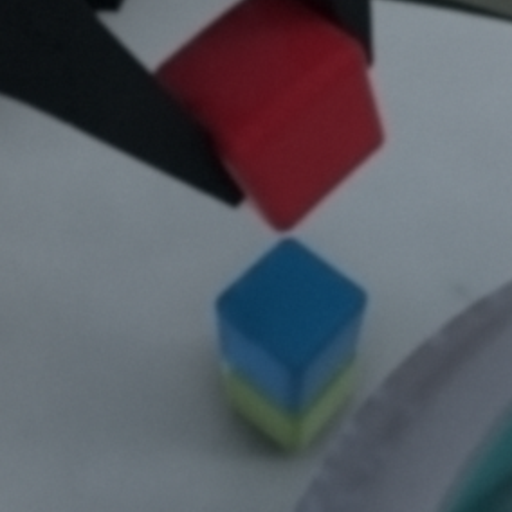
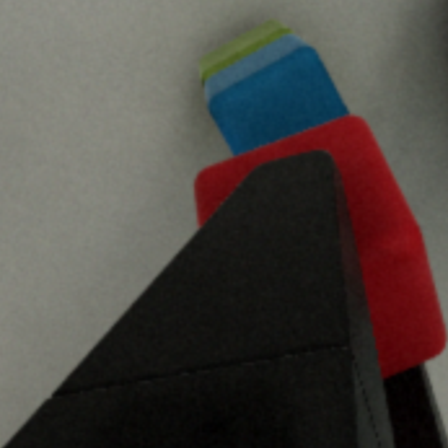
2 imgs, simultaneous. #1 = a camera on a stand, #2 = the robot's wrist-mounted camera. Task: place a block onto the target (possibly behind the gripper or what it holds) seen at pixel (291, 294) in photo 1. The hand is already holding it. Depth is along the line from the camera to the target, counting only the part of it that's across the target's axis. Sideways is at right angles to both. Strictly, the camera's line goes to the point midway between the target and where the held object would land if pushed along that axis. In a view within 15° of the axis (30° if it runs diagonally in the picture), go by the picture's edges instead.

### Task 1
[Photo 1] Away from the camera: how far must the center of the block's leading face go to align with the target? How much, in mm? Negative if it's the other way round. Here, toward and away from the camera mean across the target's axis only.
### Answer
-4.5

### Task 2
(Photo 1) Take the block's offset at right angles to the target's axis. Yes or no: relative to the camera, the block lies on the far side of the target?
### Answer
Yes

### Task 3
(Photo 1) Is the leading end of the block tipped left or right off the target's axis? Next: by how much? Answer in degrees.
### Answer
19.3 degrees right

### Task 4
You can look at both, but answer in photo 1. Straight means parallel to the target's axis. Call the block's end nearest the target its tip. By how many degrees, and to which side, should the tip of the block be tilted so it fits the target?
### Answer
19.3° to the left

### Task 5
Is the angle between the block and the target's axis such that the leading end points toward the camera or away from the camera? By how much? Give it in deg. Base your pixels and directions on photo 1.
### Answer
12.0 degrees away

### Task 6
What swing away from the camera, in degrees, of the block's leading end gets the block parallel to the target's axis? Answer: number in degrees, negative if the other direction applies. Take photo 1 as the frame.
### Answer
-12.0

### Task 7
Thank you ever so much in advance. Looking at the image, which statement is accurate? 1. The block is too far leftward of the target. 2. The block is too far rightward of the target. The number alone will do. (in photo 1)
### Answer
1

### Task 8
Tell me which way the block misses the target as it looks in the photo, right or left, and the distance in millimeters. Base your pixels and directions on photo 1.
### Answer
Left, 2.1 millimeters

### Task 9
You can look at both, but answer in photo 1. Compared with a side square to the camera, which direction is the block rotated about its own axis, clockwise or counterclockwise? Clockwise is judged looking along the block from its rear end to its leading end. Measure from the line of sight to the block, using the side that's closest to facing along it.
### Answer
Counterclockwise

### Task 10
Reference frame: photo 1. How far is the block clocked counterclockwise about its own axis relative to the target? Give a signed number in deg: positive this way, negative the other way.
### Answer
-8.2

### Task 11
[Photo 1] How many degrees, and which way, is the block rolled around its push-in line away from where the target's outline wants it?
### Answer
8.2° clockwise.
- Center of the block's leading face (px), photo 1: (293, 151)
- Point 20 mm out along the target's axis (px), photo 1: (296, 236)
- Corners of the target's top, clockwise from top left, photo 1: (211, 298), (289, 230), (370, 291), (297, 367)
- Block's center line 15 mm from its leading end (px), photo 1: (268, 100)
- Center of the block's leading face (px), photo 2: (296, 192)
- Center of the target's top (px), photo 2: (289, 126)
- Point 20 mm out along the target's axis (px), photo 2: (306, 154)
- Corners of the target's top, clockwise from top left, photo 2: (207, 105), (312, 46), (365, 147), (265, 207)
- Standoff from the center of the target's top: 38.2 mm
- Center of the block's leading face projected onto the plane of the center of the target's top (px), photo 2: (265, 128)
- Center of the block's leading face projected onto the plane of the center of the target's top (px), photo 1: (283, 277)
